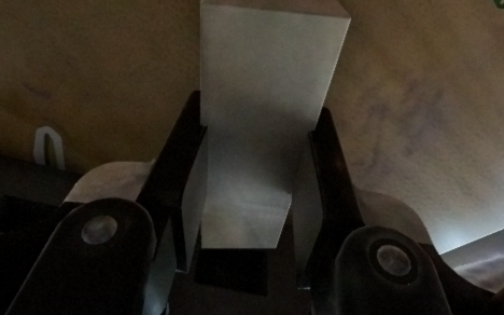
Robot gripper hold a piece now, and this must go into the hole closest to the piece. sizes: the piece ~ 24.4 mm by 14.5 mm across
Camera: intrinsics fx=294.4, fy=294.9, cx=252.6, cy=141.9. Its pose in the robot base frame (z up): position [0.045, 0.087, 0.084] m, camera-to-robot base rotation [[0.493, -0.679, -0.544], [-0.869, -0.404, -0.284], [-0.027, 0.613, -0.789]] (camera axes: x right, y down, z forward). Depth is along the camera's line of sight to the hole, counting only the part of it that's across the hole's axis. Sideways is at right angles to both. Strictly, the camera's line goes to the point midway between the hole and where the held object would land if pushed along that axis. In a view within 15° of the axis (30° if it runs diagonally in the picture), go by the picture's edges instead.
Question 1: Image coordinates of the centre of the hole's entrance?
(233, 266)

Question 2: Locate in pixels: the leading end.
(238, 229)

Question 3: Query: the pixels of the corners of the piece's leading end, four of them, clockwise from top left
(203, 210), (271, 211), (276, 249), (201, 249)

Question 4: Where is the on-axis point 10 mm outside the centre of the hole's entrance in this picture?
(240, 252)

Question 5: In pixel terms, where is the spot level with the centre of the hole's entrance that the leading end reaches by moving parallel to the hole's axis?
(225, 256)

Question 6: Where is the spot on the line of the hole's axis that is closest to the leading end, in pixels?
(247, 240)

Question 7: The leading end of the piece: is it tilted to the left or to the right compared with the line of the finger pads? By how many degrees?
0.8° left

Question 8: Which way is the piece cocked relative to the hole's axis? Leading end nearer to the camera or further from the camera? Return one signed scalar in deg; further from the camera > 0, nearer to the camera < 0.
7.6

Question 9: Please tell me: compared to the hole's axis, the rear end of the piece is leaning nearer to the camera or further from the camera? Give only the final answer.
nearer

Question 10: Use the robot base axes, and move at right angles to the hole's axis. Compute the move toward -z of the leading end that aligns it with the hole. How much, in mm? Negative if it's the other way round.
-3.5

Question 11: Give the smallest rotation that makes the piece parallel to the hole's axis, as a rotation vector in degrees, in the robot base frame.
[-1, 4, -12]

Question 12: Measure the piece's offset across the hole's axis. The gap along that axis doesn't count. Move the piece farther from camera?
No

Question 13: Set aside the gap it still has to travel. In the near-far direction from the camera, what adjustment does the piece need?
Move it nearer the camera.

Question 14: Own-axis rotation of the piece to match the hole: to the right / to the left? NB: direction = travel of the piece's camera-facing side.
left

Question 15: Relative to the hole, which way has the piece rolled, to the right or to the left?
right

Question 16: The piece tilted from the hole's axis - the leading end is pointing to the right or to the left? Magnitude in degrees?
9.6° right

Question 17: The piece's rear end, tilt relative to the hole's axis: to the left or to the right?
left

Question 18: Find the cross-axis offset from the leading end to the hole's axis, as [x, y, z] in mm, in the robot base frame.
[0.7, -3.3, 3.5]

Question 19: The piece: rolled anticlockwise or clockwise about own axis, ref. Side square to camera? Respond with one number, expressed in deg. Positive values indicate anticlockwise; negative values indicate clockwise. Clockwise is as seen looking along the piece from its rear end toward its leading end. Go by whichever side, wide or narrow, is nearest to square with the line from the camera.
9.1
